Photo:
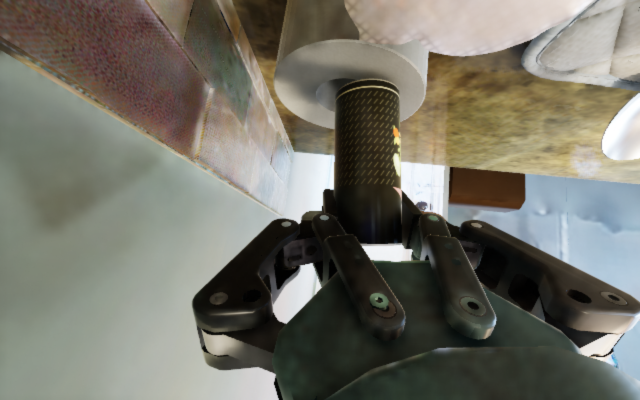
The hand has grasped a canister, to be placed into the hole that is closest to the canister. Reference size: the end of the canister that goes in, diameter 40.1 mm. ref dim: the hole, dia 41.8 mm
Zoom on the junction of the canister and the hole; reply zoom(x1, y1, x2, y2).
zoom(240, 40, 500, 300)
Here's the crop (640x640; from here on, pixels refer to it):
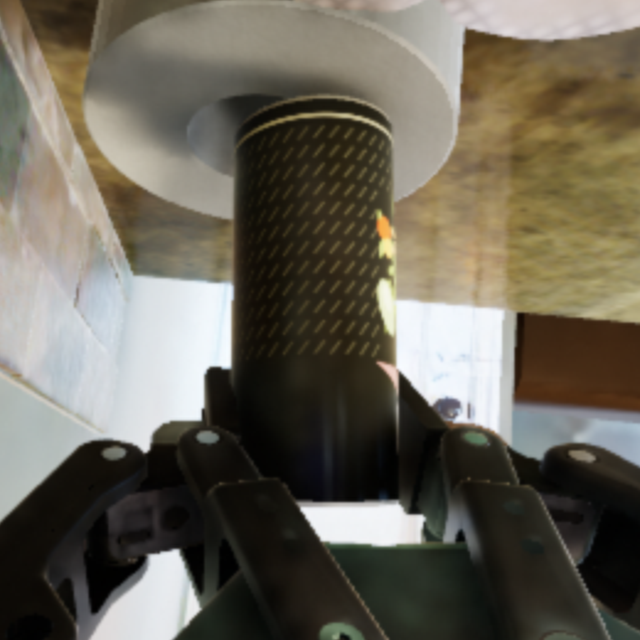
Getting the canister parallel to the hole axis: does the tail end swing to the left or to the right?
Left
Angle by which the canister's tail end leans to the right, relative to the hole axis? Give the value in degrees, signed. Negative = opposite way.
+7
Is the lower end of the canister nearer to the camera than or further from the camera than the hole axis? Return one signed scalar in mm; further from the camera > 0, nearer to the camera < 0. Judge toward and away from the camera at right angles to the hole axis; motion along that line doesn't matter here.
-8.9
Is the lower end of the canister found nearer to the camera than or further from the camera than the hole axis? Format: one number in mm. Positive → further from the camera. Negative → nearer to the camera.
-8.9
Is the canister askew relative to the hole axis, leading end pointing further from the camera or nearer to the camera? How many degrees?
4 degrees nearer
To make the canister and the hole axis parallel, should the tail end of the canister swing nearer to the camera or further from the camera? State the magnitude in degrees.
4 degrees nearer
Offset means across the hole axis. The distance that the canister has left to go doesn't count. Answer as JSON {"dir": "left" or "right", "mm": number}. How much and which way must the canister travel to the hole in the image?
{"dir": "left", "mm": 12.4}
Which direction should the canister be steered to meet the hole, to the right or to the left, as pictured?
It should be steered to the left.
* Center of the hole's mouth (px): (263, 144)
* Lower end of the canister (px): (311, 138)
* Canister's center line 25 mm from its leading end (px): (312, 233)
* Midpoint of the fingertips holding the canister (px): (299, 399)
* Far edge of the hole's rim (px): (261, 183)
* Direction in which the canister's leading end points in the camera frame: [0.01, -0.99, 0.11]
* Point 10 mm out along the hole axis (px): (259, 177)
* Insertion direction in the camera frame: [0.13, -0.98, 0.17]
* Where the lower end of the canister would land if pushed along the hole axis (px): (312, 127)
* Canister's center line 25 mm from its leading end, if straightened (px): (301, 229)
